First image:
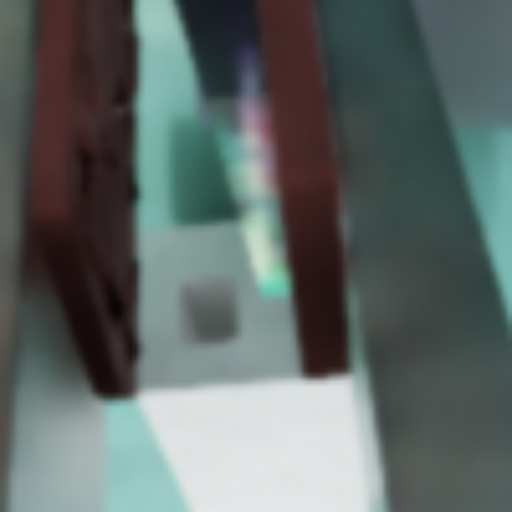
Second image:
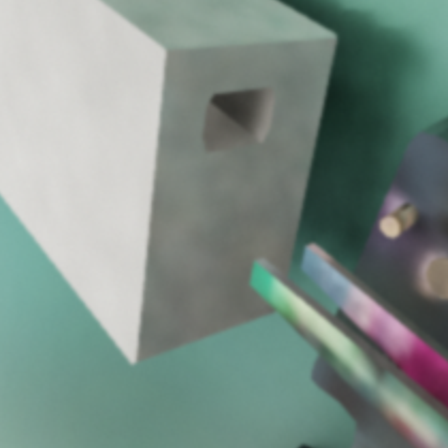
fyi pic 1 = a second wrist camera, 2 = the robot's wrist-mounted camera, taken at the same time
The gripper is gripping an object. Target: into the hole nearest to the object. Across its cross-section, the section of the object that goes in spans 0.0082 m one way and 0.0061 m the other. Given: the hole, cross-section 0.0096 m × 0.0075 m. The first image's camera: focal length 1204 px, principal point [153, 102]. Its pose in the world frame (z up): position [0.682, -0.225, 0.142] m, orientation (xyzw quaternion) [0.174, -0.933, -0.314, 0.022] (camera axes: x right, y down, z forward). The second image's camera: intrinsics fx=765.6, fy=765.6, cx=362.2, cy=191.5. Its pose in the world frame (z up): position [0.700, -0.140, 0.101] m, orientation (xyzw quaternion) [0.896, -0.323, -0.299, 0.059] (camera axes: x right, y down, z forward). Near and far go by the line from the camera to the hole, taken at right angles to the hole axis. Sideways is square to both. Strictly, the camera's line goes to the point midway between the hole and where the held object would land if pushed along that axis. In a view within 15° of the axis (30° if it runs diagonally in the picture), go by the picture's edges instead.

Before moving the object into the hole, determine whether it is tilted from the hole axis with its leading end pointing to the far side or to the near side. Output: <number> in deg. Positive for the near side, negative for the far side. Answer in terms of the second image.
+1
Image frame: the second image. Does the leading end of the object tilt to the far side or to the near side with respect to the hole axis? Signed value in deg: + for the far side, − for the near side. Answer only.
-1
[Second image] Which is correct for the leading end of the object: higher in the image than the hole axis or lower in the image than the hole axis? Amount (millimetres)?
Lower, 9.3 mm
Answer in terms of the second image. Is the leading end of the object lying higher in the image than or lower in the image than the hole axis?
Lower
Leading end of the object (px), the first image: [274, 265]
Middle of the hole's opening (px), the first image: [208, 310]
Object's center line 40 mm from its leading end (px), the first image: [231, 49]
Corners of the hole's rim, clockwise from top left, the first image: [179, 279], [235, 274], [239, 341], [180, 346]
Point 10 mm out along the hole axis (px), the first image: [197, 273]
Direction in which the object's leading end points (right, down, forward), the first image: [0.18, 0.60, 0.78]
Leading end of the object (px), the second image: [282, 262]
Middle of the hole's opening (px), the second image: [239, 119]
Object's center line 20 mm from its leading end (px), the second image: [408, 375]
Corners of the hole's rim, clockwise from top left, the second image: [208, 94], [277, 86], [267, 142], [200, 154]
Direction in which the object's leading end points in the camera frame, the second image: [-0.66, -0.49, 0.57]
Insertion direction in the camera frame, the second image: [-0.65, -0.49, 0.58]
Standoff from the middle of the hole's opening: 15.1 mm
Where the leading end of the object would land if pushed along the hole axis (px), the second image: [208, 195]
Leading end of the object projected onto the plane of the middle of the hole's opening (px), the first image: [286, 323]
